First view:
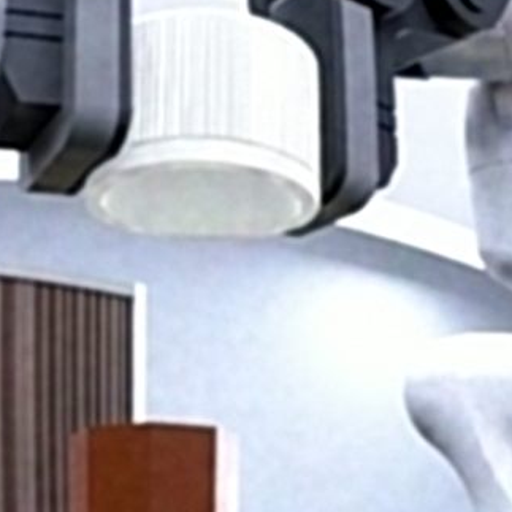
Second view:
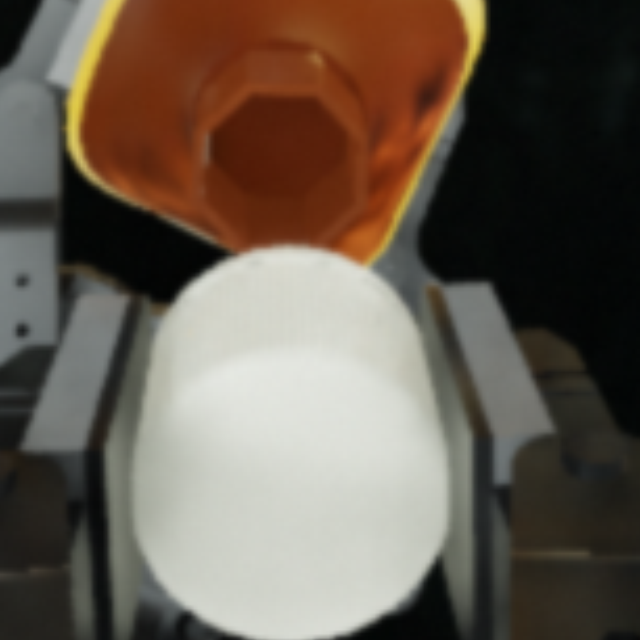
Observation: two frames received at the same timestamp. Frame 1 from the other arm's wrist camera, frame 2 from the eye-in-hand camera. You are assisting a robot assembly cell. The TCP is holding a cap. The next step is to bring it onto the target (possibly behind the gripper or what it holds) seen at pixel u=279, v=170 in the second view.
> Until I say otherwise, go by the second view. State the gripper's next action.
Swing the cap's rear end 2 deg towards the camera, pivoting on its leading end. Move the cap 13.8 mm towards the camera. Then guide it straight on.
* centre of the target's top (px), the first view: [153, 434]
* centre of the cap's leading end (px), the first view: [201, 205]
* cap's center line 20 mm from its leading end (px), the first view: [203, 88]
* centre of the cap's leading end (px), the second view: [287, 378]
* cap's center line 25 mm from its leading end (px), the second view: [292, 501]
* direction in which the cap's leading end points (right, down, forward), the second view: [-0.04, -0.20, 0.98]
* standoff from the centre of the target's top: 31.6 mm
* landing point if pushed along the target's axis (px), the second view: [283, 278]
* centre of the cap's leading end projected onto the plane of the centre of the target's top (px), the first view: [201, 421]
